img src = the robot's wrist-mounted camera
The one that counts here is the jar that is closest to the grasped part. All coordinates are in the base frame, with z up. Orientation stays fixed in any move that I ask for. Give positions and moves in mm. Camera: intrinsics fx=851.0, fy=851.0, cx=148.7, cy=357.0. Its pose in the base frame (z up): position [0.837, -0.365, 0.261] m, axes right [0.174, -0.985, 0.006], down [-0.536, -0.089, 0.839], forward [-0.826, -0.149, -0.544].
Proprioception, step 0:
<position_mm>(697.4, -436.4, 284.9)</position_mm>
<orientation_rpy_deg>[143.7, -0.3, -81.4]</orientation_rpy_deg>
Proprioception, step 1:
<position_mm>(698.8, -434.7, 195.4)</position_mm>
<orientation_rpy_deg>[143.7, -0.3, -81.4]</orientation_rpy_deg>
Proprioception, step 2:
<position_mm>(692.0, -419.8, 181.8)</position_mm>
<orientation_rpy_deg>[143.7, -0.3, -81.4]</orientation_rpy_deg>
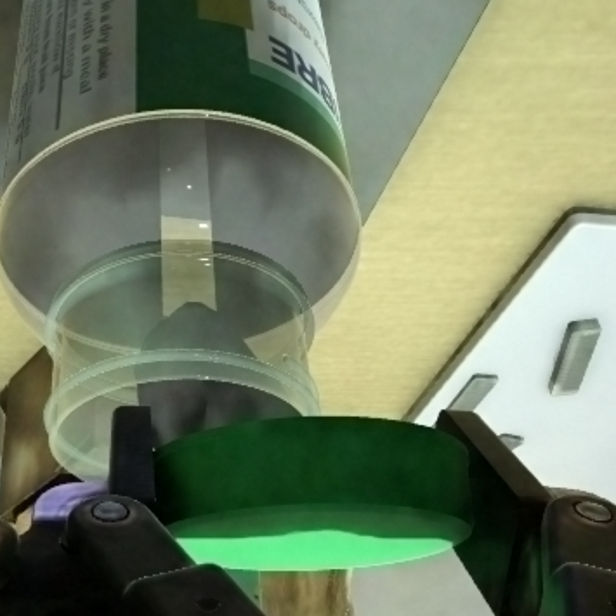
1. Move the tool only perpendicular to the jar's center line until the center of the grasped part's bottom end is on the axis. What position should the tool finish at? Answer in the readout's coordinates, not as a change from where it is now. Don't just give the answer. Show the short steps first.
Now at (692.0, -419.8, 181.8)
Move by (-7.1, 20.8, 0.0)
x: 692.0 - 7.1 = 684.9
y: -419.8 + 20.8 = -399.0
z: 181.8 + 0.0 = 181.8
=> (684.9, -399.0, 181.8)
